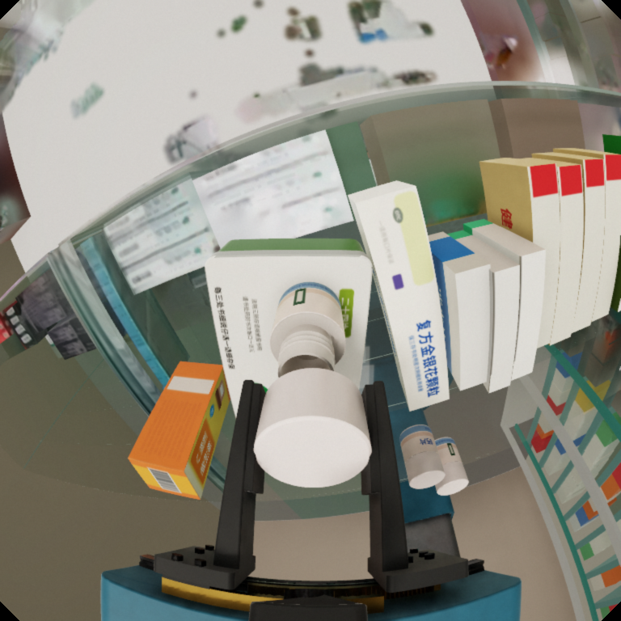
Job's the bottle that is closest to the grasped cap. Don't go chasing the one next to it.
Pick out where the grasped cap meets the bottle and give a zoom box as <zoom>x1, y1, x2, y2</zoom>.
<zoom>220, 310, 400, 490</zoom>
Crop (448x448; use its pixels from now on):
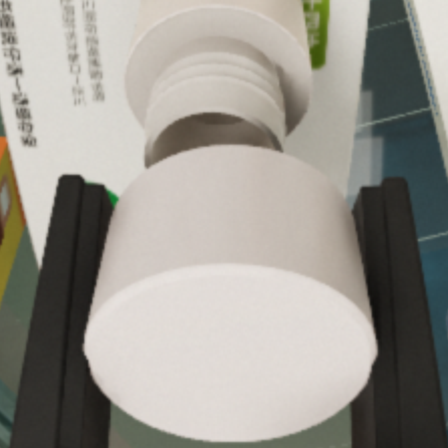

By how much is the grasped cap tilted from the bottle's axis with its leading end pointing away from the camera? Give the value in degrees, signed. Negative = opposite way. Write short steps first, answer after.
If it were straight, the grasped cap would be seen about 48° from end-on
It's seen about 43° from end-on
Its rear end leans 48 - 43 = 5° nearer to the camera, so its leading end points further from the camera
Answer: +5

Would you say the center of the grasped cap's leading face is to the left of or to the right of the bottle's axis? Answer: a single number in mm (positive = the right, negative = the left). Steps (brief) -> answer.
Leading end at [232, 243], bottle at [213, 162]
Gap along the axis ≈ 20.2 mm
Pushed straight on, it lands at [234, 163]
Its miss has a component of 20.5 px to the right
Scale that way ≈ 5.41 px/mm
Offset = 20.5 / 5.41 = 3.8 mm
Answer: +3.8

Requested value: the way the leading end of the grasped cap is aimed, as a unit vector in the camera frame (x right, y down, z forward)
[0.02, -0.40, 0.92]

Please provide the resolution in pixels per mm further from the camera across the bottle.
4.0

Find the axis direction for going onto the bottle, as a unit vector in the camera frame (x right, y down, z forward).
[0.02, -0.48, 0.88]

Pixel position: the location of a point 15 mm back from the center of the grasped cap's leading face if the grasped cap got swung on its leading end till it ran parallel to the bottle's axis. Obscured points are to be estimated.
[230, 315]

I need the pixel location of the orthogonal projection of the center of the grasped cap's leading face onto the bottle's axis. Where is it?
[209, 242]

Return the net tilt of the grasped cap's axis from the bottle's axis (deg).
5
